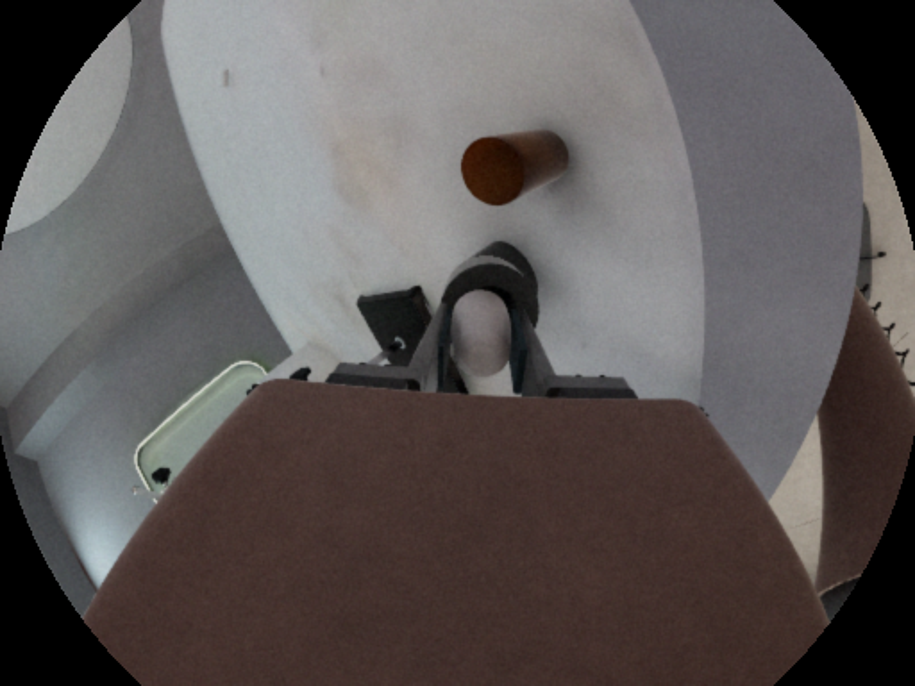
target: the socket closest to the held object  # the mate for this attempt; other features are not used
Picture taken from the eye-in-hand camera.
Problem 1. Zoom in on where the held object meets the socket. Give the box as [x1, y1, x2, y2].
[400, 200, 580, 380]
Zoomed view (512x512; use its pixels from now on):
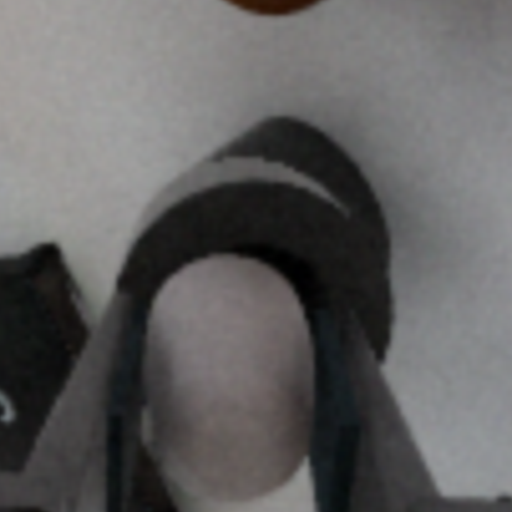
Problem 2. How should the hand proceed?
Swing the held object's tail end 2.7 degrees right and 6.8 degrees toward the camera, pivoting on its leading end. Shift the held object 5.4 mm right and 1.5 mm away from the camera. Then push it straight in.
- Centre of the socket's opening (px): (254, 322)
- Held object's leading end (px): (226, 327)
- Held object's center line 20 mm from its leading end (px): (229, 375)
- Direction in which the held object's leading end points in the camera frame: [0.04, -0.49, 0.87]
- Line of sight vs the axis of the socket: 17.5 degrees
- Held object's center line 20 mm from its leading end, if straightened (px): (232, 362)
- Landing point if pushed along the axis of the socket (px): (225, 320)
